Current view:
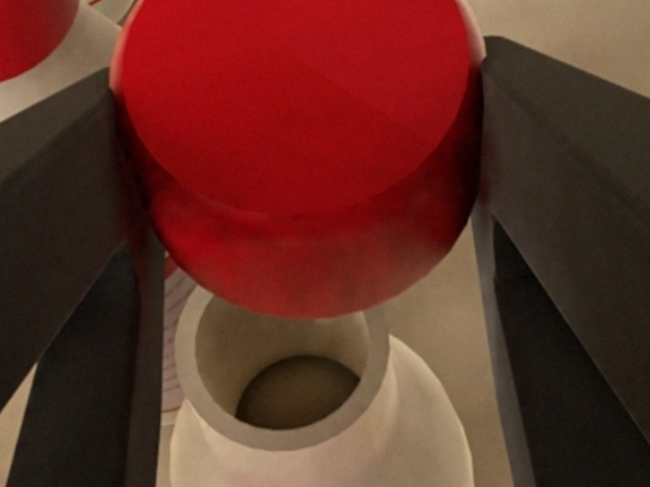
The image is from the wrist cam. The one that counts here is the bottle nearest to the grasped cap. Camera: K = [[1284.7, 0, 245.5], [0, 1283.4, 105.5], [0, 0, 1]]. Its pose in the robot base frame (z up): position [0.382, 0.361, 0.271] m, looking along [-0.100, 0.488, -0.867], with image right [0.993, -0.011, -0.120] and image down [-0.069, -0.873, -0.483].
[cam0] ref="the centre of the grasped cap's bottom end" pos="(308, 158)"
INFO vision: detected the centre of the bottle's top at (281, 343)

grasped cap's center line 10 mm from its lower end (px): (298, 90)
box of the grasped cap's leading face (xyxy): [140, 15, 481, 320]
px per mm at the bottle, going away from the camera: 9.8
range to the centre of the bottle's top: 12.8 cm
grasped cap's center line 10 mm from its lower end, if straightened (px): (297, 91)
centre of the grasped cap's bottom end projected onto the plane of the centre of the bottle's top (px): (337, 324)
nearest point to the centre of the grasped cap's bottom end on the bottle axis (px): (233, 182)

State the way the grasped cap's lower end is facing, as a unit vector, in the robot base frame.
[-0.01, 0.00, -1.00]

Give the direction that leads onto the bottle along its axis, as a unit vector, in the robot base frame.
[0.00, 0.00, -1.00]

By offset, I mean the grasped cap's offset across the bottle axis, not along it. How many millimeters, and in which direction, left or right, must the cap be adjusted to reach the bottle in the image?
5.8 mm, left

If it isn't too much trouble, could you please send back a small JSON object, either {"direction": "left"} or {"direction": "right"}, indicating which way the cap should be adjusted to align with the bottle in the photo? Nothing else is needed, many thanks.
{"direction": "left"}

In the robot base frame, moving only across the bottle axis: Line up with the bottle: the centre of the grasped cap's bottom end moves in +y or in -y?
-y

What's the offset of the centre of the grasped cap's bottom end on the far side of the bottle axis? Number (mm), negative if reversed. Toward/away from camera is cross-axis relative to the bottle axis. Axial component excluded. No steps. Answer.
0.6
